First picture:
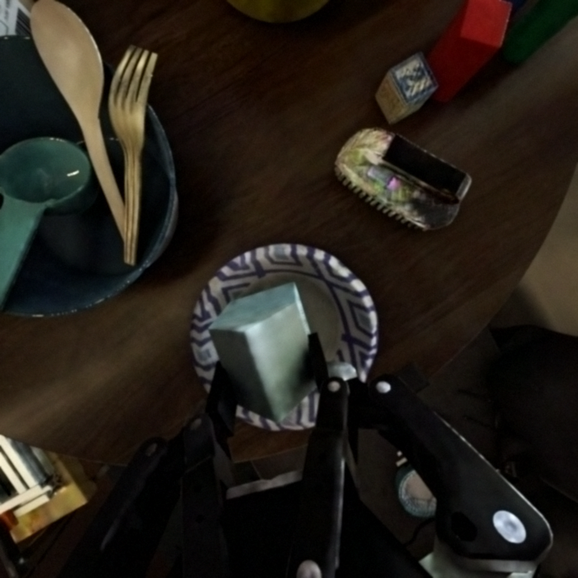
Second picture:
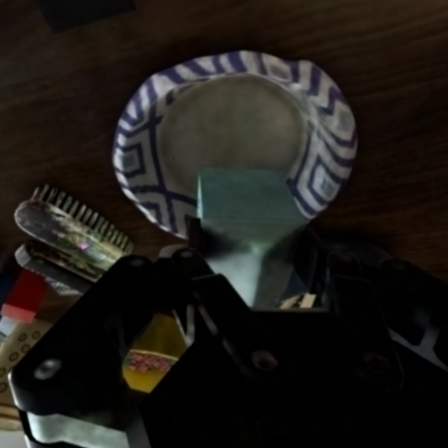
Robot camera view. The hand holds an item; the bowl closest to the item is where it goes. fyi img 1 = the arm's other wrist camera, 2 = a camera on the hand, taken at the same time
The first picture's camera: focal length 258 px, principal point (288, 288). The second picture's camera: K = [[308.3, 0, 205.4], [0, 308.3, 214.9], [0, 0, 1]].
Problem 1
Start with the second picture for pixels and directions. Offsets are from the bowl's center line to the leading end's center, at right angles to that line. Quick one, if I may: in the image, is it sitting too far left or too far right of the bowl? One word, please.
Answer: right

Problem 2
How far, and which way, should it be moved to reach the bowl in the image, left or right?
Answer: 2.5 mm left

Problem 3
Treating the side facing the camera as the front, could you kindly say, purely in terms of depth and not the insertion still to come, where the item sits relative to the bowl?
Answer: Behind it

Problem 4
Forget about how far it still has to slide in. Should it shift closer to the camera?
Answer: Yes

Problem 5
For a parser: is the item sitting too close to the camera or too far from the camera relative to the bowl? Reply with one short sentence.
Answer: It is too far from the camera.

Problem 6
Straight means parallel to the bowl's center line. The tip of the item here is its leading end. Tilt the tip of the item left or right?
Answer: Right

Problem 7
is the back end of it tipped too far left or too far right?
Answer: right

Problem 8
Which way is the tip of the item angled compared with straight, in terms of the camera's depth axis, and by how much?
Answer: Away from the camera, 8°

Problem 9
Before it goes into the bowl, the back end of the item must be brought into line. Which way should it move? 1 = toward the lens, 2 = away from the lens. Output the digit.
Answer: 2
